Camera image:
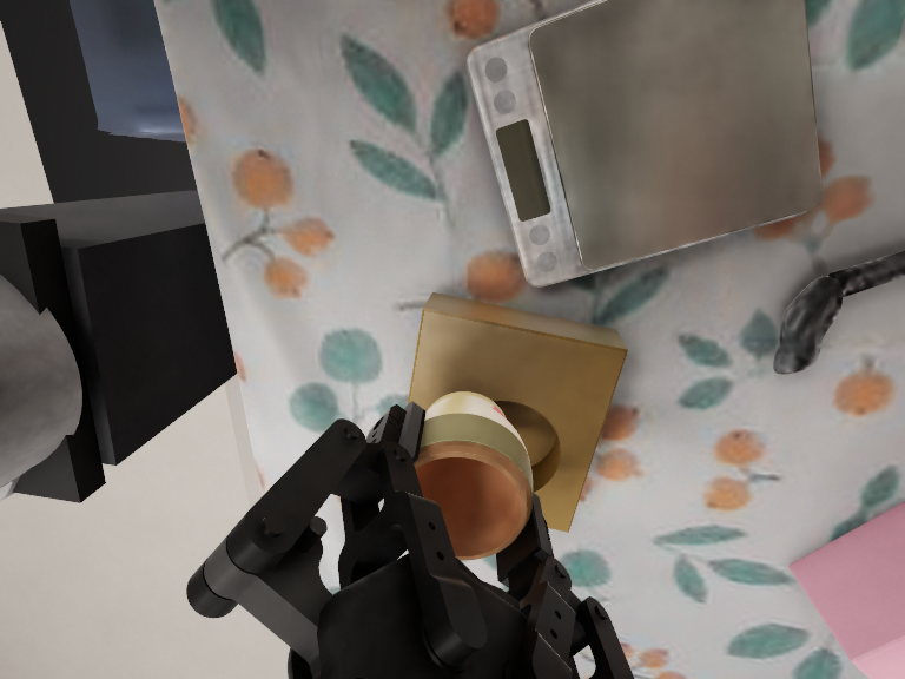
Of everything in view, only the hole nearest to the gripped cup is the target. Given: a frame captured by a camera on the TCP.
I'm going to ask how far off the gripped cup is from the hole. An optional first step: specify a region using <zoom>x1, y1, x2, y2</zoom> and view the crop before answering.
<zoom>290, 230, 660, 600</zoom>
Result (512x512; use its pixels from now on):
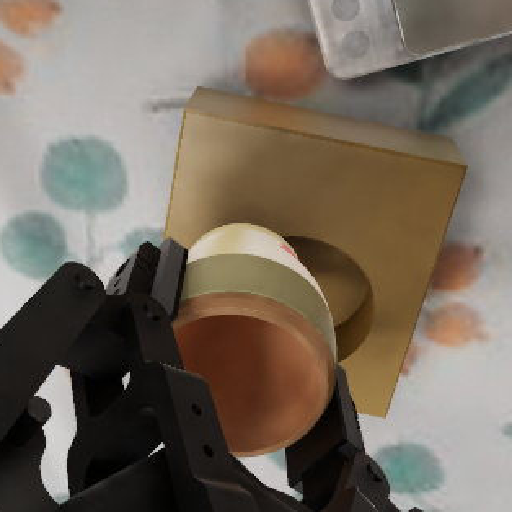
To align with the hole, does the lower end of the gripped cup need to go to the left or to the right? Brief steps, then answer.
Leading end at (242, 273), hole at (295, 306)
Gap along the axis ≈ 5.2 mm
Pushed straight in, it lands at (244, 266)
Its miss has a component of 55.6 px to the left
Scale that way ≈ 2.83 px/mm
Offset = 55.6 / 2.83 = 19.6 mm
Final answer: Right
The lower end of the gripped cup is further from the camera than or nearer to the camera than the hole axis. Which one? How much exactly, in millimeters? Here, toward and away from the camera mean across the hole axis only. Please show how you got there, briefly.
Leading end at (242, 273), hole at (295, 306)
Gap along the axis ≈ 5.2 mm
Pushed straight in, it lands at (244, 266)
Its miss has a component of 33.1 px nearer to the camera
Scale that way ≈ 2.45 px/mm
Offset = 33.1 / 2.45 = 13.5 mm
Final answer: Nearer, 13.5 mm
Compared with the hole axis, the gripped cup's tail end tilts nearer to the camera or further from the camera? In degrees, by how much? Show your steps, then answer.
If it were straight, the gripped cup would be seen about 30° from end-on
It's seen about 33° from end-on
Its tail end leans 33 - 30 = 3° further from the camera, so its leading end points nearer to the camera
Final answer: Further, 3°
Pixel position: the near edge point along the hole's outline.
(304, 237)
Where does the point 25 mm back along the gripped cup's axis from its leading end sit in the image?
(238, 317)
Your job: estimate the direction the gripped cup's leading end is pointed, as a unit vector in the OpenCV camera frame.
[0.07, -0.38, 0.92]
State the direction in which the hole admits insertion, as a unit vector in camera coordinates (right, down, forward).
[0.12, -0.34, 0.93]
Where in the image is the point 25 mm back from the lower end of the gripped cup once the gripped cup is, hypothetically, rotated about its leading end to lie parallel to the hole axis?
(234, 314)
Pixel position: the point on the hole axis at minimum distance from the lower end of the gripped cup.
(294, 314)
